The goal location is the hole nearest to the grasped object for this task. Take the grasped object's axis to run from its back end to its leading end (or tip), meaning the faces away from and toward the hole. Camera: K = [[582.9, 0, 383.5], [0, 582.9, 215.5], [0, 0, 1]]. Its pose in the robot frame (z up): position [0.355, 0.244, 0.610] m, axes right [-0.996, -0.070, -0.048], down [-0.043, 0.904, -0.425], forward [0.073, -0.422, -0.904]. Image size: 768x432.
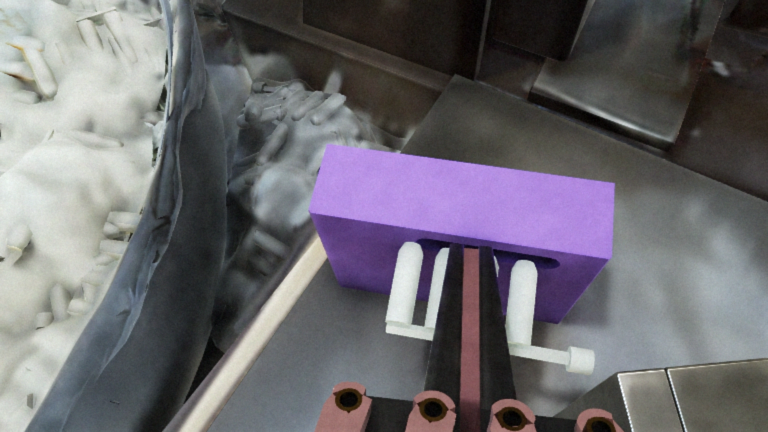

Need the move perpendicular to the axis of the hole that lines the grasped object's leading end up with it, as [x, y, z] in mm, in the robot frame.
[-6.0, 0.8, 1.4]
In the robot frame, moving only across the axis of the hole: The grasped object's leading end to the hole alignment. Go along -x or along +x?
-x
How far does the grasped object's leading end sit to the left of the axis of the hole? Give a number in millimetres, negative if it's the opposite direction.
6.1
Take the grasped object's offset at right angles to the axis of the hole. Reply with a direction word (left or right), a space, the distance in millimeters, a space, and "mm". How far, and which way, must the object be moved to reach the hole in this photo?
right 6.1 mm
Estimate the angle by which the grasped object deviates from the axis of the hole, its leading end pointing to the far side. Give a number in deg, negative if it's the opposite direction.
-3
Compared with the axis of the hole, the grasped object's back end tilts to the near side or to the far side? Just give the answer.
far side
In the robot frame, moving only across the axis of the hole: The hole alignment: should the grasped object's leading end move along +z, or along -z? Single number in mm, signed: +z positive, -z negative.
1.4
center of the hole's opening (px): (486, 253)
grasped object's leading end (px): (468, 253)
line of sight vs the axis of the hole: 68°
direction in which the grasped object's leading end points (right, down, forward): [0.19, -0.91, 0.36]
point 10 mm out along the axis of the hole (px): (482, 281)
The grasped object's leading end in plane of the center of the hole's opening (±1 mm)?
yes
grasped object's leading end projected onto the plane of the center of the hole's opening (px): (468, 252)
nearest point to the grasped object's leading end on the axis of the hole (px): (486, 255)
